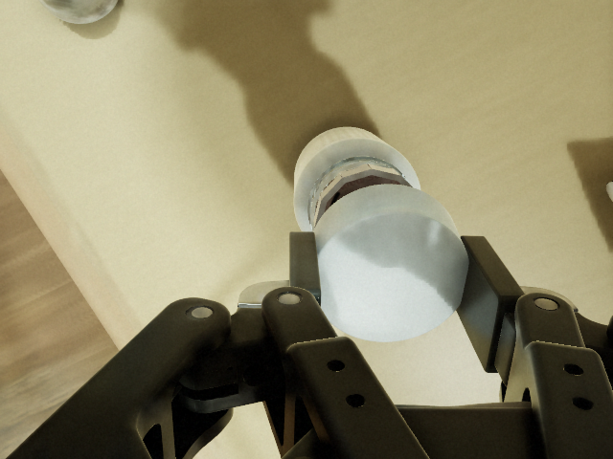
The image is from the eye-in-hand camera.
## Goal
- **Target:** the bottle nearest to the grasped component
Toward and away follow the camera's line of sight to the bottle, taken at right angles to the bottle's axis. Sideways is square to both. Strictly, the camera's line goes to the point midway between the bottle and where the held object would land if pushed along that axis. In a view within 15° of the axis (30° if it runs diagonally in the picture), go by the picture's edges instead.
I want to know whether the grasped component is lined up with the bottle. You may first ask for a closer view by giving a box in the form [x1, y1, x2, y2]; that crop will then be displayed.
[260, 100, 480, 320]
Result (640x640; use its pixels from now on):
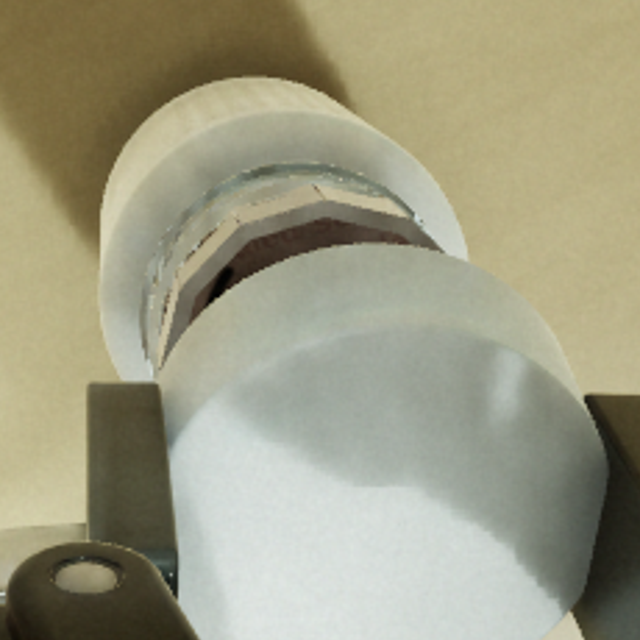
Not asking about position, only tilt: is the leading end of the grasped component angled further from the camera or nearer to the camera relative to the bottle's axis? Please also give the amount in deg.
13.3° nearer
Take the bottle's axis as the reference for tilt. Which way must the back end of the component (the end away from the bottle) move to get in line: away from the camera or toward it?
Toward it
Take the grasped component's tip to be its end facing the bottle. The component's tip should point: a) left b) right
a
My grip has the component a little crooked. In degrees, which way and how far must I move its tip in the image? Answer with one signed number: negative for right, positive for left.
8.0°
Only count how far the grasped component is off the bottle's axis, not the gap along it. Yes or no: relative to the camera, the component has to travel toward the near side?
Yes
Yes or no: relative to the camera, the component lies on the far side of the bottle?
Yes
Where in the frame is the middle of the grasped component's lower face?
[359, 435]
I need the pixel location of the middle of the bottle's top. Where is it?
[326, 364]
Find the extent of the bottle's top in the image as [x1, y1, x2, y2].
[160, 200, 492, 521]
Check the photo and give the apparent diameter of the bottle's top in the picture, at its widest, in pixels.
335
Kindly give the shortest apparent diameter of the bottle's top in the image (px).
313
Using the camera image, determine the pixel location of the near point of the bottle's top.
[249, 220]
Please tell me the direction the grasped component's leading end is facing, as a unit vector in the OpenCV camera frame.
[-0.01, -0.50, 0.86]
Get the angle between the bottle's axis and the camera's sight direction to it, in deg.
16.2
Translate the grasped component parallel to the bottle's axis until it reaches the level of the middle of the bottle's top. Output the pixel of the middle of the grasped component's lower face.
[330, 381]
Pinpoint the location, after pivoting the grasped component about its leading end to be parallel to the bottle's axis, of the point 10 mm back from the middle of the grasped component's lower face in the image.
[374, 464]
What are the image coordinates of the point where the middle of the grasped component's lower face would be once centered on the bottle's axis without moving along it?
[354, 416]
